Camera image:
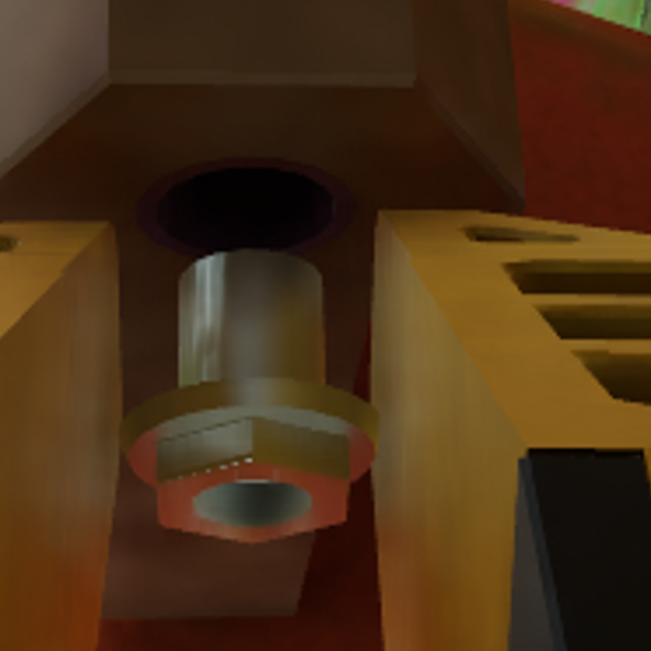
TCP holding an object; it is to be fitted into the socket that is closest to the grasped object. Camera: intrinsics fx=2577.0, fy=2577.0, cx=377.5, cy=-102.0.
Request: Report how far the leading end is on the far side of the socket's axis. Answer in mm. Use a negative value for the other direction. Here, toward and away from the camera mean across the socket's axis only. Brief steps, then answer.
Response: Leading end at [250, 282], socket at [246, 211]
Gap along the axis ≈ 3.0 mm
Pushed straight in, it lands at [249, 234]
Its miss has a component of 22.7 px to the far side
Scale that way ≈ 8.56 px/mm
Offset = 22.7 / 8.56 = 2.7 mm
So: 2.7
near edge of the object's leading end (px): [249, 249]
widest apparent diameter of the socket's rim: 181 px
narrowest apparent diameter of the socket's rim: 87 px
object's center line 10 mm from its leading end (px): [252, 451]
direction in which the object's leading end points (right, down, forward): [-0.04, -0.82, 0.57]
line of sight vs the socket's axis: 61°
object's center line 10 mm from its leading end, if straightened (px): [255, 451]
